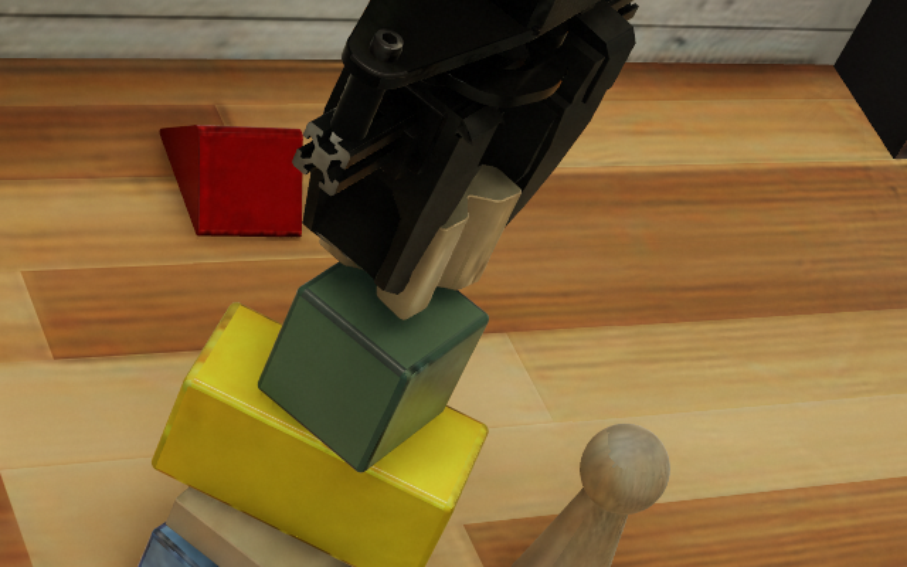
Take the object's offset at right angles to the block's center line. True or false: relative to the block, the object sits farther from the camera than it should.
True
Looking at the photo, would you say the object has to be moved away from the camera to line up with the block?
No
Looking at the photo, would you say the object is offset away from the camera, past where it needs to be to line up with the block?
Yes
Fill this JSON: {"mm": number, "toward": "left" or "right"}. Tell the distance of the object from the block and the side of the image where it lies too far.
{"mm": 3, "toward": "left"}
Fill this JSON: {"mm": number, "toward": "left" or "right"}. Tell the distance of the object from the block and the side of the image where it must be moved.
{"mm": 3, "toward": "right"}
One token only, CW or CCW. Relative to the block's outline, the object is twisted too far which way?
CW
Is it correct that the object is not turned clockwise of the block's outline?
No
